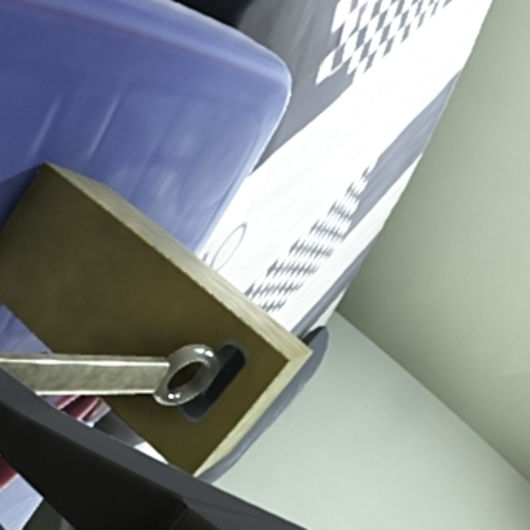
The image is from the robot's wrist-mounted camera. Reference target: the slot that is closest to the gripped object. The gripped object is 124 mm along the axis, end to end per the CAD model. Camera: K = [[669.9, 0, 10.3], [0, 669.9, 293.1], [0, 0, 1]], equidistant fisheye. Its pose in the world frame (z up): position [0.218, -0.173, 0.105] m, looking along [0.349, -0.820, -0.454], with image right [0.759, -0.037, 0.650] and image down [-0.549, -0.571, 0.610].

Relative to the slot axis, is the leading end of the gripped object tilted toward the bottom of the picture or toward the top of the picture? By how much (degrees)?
11° down

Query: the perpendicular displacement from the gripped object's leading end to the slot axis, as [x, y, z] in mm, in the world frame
[-0.9, -0.8, 1.1]

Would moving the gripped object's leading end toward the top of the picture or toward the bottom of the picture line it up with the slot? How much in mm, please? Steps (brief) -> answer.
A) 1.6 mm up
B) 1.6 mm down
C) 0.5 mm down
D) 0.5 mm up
Leading end at (210, 375), slot at (212, 381)
Gap along the axis ≈ 1.1 mm
Pushed straight in, it lands at (211, 374)
Its miss has a component of 6.4 px toward the top of the picture
Scale that way ≈ 3.94 px/mm
Offset = 6.4 / 3.94 = 1.6 mm
Final answer: B

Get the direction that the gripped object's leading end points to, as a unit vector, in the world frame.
[0.79, -0.47, 0.39]

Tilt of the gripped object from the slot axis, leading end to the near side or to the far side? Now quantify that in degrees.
26° to the near side

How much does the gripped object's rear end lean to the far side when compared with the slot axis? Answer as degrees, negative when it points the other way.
26

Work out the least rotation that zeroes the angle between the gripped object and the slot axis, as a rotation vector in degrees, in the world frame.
[17, 16, -15]

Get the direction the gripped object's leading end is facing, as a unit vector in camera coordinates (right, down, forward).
[0.87, 0.07, 0.48]

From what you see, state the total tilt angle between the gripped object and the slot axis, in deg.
28
